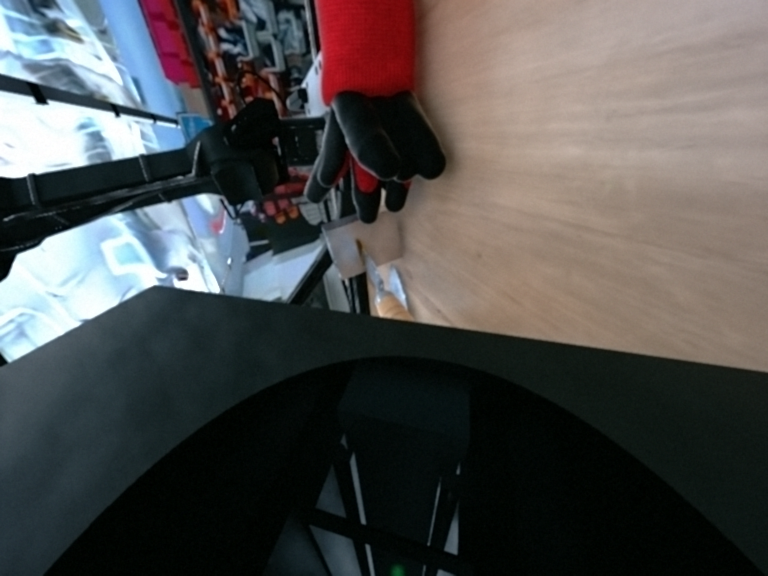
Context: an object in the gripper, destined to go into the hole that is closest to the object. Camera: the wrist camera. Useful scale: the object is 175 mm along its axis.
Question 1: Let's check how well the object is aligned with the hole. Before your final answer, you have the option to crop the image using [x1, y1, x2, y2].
[330, 210, 430, 310]
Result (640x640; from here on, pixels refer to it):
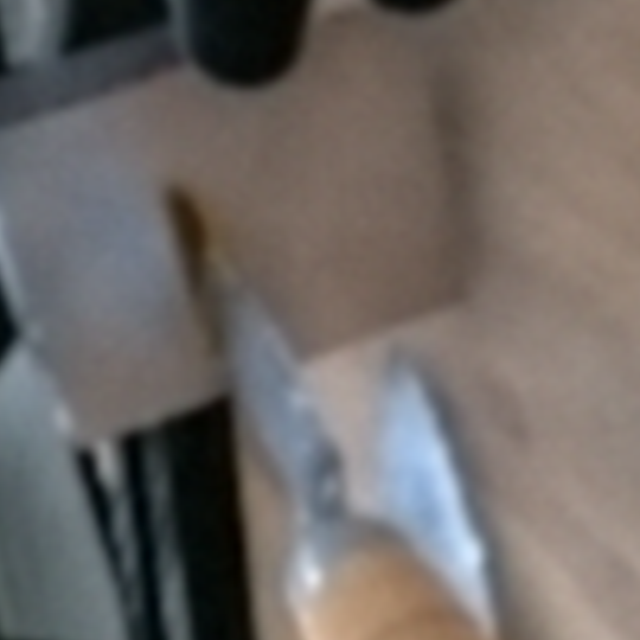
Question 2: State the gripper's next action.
Swing the object's tail end 3° to the right and 3° toward the top of the picture, pivoting on its leading end. Then slide it straight in.
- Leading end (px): (205, 272)
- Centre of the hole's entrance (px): (212, 268)
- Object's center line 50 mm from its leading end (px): (310, 434)
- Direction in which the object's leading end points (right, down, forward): [-0.32, -0.50, 0.80]
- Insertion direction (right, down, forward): [-0.36, -0.45, 0.82]
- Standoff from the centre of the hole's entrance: 2.0 mm
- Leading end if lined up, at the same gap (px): (216, 273)
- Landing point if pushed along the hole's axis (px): (201, 267)
